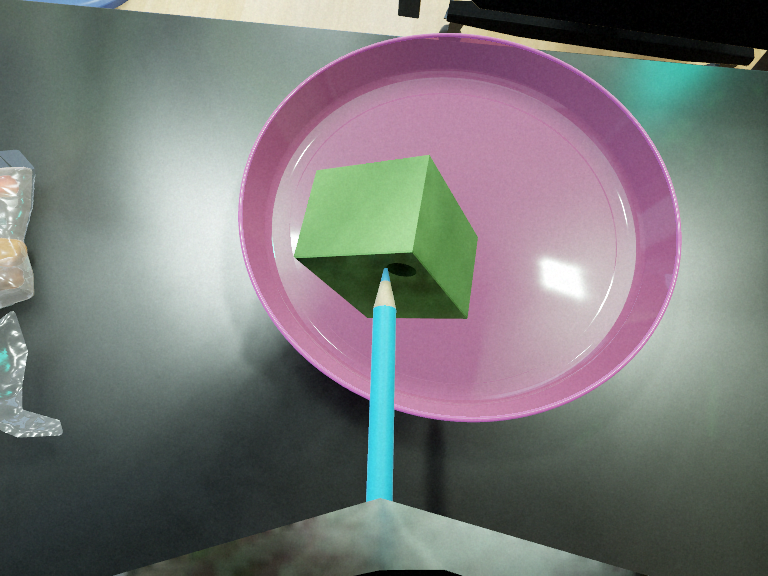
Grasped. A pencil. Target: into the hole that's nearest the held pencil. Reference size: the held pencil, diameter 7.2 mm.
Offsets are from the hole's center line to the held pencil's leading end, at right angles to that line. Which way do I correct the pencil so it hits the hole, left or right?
right
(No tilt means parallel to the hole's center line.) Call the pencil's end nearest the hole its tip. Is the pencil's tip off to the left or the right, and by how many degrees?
The left, 8.6°
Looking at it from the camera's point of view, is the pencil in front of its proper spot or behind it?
front
